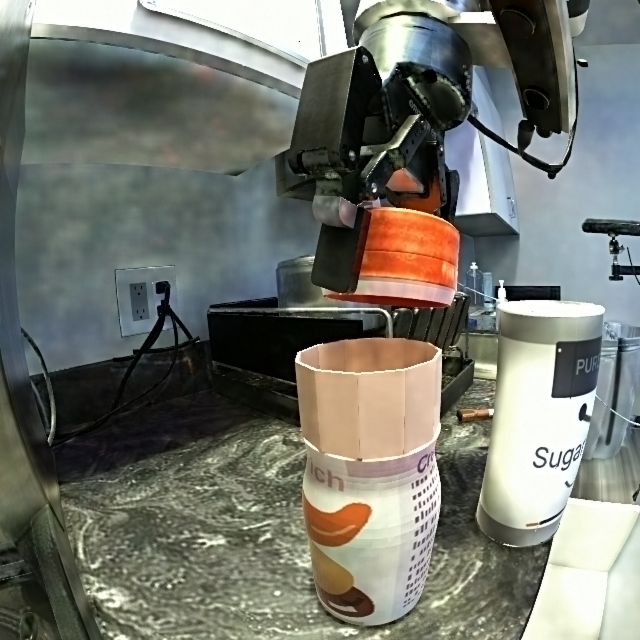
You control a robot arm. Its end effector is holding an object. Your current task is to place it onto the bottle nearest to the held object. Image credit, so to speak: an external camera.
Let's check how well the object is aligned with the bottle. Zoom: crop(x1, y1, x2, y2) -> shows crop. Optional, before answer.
crop(260, 190, 520, 450)
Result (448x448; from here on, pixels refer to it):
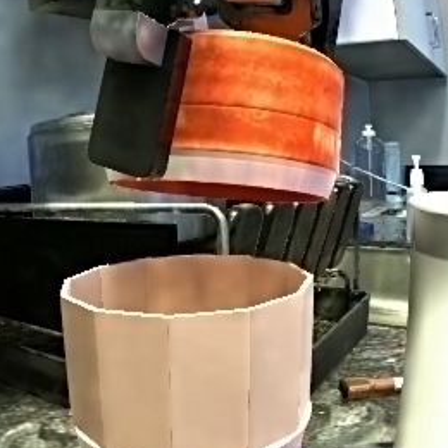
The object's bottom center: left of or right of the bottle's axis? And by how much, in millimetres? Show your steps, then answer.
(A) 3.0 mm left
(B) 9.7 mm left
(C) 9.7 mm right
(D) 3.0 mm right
Bottom at (218, 192), bottle at (186, 279)
Gap along the axis ≈ 19.5 mm
Pushed straight on, it lands at (220, 256)
Its miss has a component of 34.5 px right
Scale that way ≈ 3.56 px/mm
Offset = 34.5 / 3.56 = 9.7 mm
Answer: C
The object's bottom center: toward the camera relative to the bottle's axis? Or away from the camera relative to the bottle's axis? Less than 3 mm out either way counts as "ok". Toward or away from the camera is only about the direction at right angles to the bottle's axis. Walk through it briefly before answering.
Bottom at (218, 192), bottle at (186, 279)
Gap along the axis ≈ 19.5 mm
Pushed straight on, it lands at (220, 256)
Its miss has a component of 21.3 px away from the camera
Scale that way ≈ 0.76 px/mm
Offset = 21.3 / 0.76 = 28.0 mm
Answer: Away
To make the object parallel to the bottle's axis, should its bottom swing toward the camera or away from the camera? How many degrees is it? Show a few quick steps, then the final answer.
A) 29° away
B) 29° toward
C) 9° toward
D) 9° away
If it were straight, the object would be seen about 85° from end-on
It's seen about 94° from end-on
Its rear end leans 94 - 85 = 9° away from the camera, so its bottom points toward the camera
Answer: D
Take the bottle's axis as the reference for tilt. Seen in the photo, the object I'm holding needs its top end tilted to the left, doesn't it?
Yes
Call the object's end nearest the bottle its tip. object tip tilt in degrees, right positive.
-7
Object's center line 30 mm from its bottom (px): (224, 94)
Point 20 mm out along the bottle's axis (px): (183, 200)
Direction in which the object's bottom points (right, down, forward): [-0.08, 1.00, 0.01]
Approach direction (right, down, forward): [0.07, 0.99, 0.13]
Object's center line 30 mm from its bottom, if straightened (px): (212, 92)
